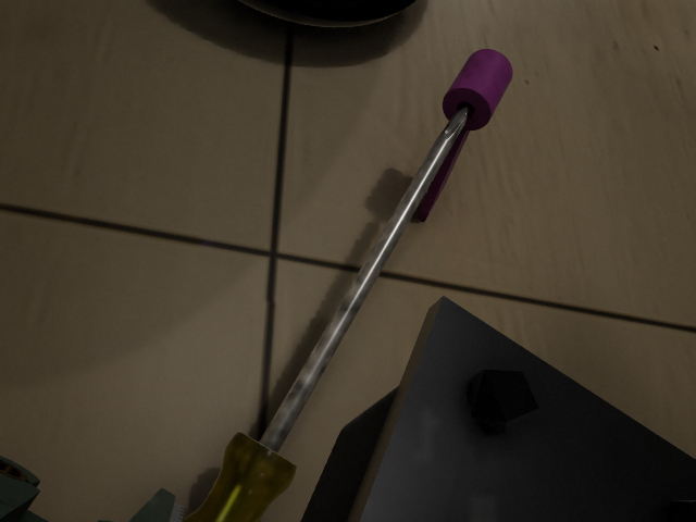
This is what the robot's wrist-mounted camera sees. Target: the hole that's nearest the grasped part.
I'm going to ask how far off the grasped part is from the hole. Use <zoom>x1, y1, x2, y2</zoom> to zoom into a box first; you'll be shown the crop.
<zoom>420, 60, 530, 170</zoom>
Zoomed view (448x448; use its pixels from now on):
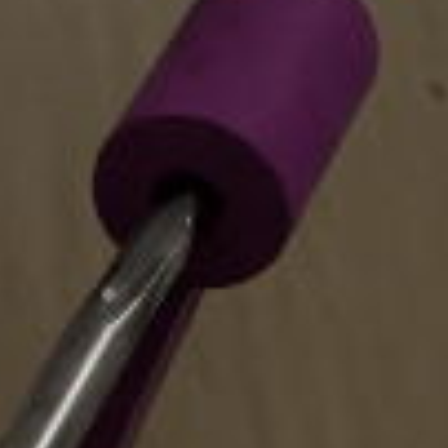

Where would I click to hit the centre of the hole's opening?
(188, 204)

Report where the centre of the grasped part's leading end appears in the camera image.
(190, 197)

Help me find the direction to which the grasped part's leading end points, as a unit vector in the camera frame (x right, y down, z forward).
[0.49, -0.81, 0.31]

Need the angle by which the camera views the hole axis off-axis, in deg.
40°

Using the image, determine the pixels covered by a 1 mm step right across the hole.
12.1

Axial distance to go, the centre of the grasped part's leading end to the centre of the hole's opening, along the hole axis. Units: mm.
1 mm

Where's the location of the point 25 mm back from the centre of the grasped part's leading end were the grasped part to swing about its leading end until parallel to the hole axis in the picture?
(78, 386)

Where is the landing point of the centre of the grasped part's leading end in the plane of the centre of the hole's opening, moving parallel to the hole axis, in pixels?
(194, 189)

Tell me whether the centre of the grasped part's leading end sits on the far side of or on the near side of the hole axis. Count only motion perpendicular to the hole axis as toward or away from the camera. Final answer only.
Near side

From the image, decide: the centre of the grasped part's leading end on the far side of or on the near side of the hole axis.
Near side

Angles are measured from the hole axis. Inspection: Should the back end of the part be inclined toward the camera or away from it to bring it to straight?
The back end should be inclined 14° toward the camera.
